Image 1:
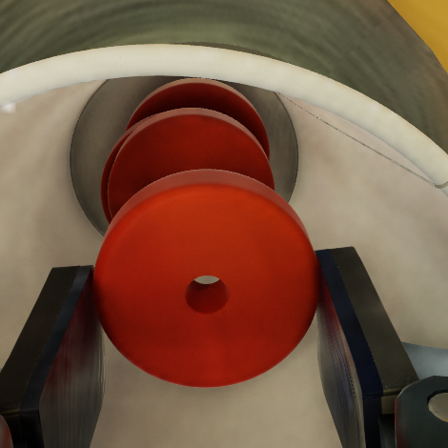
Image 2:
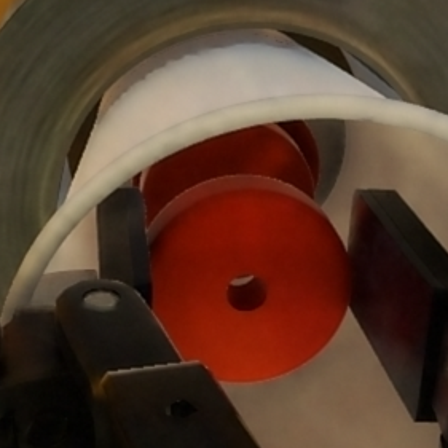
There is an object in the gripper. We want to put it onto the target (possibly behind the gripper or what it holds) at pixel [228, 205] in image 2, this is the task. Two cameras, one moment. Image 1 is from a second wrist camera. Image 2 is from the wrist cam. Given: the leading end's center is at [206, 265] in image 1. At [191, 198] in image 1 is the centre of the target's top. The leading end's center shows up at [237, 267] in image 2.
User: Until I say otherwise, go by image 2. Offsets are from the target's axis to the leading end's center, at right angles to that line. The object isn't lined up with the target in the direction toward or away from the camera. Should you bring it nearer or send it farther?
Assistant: Farther

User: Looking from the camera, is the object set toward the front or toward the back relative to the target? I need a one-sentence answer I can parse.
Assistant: It is set toward the front.

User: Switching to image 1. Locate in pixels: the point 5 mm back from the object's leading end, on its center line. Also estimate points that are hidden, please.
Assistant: [206, 280]

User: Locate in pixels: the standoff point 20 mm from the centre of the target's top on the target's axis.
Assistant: [191, 236]

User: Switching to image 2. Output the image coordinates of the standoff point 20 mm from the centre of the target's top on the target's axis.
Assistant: [243, 248]

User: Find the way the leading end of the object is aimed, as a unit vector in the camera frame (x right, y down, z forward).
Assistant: [-0.02, -0.28, 0.96]

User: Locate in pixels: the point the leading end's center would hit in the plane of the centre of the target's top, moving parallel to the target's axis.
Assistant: [216, 199]

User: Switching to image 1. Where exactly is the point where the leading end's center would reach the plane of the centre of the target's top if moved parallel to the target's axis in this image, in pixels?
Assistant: [204, 203]

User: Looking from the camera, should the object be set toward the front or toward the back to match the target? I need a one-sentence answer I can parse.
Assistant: It should be set toward the front.
